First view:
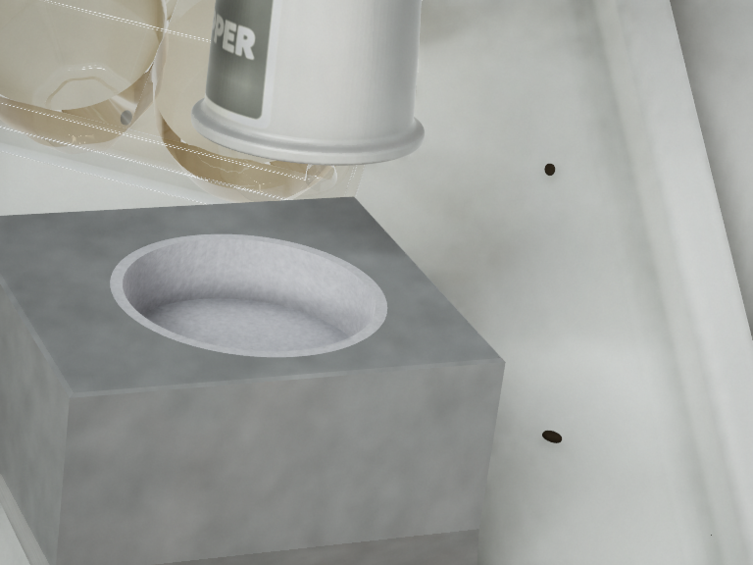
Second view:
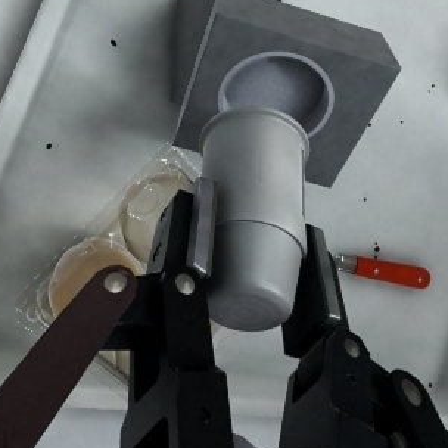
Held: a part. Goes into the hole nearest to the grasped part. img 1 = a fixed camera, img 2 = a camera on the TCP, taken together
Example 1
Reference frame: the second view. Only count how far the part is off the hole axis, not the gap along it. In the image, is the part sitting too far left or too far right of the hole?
Left

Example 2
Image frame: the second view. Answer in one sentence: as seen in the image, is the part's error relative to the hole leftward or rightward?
Its error is leftward.

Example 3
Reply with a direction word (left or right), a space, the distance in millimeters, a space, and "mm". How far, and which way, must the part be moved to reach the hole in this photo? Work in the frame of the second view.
right 10.7 mm

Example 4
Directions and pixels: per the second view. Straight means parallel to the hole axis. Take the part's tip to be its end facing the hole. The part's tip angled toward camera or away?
toward

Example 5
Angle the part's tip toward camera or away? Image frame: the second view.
away

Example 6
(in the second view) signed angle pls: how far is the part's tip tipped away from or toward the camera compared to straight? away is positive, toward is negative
-5°

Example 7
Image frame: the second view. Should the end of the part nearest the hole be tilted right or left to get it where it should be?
left

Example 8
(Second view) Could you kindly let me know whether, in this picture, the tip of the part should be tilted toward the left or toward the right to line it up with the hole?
The tip should be tilted toward the left.
